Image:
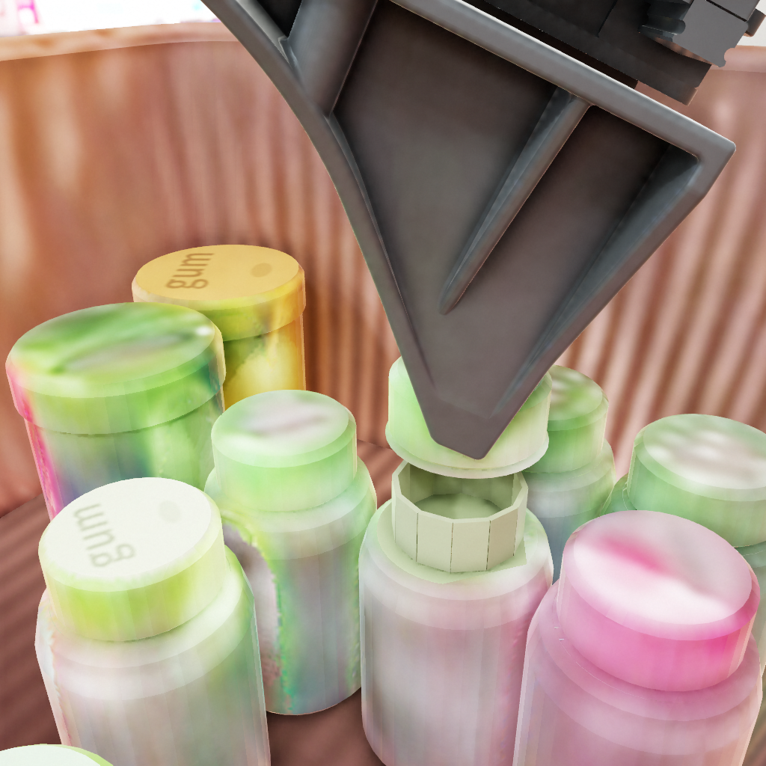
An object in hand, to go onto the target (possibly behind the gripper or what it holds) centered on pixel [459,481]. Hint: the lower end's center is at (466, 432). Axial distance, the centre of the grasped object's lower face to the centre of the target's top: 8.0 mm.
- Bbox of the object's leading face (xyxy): [385, 393, 548, 478]
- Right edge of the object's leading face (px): (548, 437)
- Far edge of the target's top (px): (461, 445)
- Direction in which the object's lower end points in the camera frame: [0.00, 0.88, 0.47]
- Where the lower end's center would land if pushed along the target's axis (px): (464, 460)
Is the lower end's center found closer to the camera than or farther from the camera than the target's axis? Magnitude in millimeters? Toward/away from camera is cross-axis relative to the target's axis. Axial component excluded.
9.2 mm farther
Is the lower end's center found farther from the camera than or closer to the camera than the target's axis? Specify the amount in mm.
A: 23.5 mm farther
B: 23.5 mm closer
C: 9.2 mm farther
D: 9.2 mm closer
C
